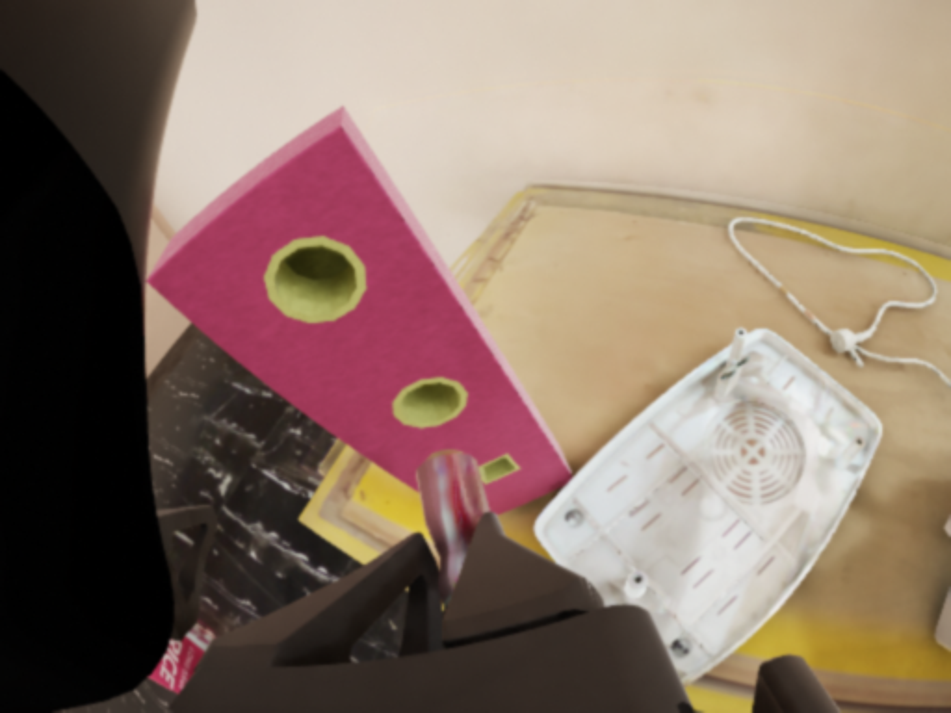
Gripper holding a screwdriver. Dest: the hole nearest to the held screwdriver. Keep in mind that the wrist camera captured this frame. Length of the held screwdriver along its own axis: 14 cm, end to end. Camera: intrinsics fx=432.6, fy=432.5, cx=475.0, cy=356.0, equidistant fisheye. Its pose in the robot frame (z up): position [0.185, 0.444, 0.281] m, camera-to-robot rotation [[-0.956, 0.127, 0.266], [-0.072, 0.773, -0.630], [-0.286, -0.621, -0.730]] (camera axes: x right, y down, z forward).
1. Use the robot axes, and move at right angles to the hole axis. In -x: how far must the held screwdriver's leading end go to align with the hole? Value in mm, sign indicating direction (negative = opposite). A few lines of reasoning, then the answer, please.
Move right ≈ -0.1 mm, along [-0.92, -0.33, -0.23]
Move away from the camera ≈ 14.0 mm, along [0.21, 0.08, -0.97]
x: -0.1 × -0.92 + 14.0 × 0.21 = 3.0 mm
Final answer: -3.0
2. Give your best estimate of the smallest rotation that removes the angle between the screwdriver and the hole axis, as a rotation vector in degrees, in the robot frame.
[4, 1, 3]
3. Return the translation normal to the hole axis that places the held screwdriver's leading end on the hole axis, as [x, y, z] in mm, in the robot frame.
[3.1, 1.1, -13.6]
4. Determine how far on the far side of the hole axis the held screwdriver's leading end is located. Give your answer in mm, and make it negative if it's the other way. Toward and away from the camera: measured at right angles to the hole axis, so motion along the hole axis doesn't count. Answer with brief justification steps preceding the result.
Leading end at (444, 458), hole at (430, 404)
Gap along the axis ≈ 35.5 mm
Pushed straight in, it lands at (425, 382)
Its miss has a component of 22.4 px toward the camera
Scale that way ≈ 1.6 px/mm
Offset = 22.4 / 1.6 = 14.0 mm
Final answer: -14.0
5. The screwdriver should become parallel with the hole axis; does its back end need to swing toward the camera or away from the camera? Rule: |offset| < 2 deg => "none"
Toward
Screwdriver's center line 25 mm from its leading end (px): (459, 526)
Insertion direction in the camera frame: [-0.25, -0.69, 0.68]
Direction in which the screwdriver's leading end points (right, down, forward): [-0.22, -0.75, 0.62]
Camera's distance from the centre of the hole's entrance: 18.0 cm
